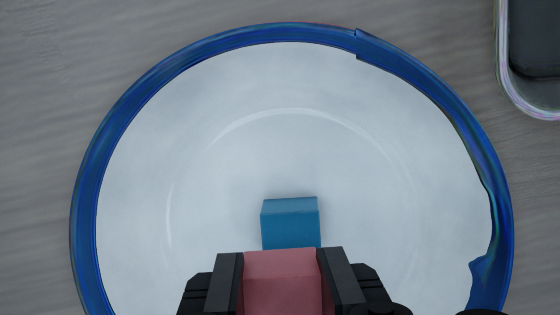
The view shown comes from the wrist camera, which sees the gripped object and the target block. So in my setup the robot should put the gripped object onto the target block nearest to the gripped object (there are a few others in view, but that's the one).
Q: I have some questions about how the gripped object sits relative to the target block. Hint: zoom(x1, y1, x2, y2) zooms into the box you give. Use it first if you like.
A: zoom(210, 135, 390, 315)
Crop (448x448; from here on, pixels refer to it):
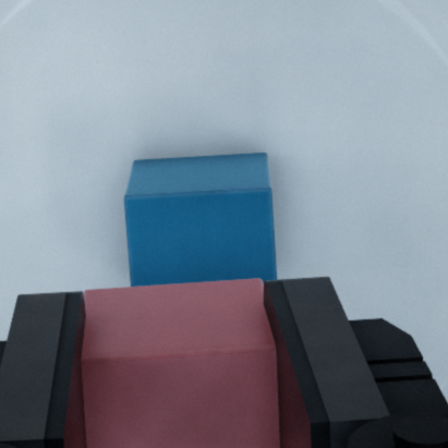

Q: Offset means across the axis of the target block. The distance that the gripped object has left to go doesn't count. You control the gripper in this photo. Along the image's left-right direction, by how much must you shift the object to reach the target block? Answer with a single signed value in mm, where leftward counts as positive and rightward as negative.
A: -2.2 mm

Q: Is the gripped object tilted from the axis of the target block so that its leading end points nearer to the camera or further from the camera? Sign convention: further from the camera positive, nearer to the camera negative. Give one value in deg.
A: 0

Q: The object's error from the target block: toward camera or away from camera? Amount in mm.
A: Away from camera, 1.0 mm.

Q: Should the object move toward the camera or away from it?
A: toward

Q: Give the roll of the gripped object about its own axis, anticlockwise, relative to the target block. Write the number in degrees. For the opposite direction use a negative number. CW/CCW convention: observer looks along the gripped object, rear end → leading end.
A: 0

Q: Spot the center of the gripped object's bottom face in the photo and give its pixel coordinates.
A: (178, 365)

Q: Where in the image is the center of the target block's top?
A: (202, 263)

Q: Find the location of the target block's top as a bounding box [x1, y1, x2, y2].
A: [122, 187, 280, 338]

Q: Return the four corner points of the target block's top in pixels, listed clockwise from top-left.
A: (122, 195), (272, 187), (280, 330), (133, 338)

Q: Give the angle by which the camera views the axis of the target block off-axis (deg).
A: 19

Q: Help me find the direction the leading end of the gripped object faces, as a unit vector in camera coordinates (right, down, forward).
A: [-0.02, -0.19, 0.98]

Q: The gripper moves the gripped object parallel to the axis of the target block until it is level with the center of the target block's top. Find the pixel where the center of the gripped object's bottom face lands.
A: (185, 269)
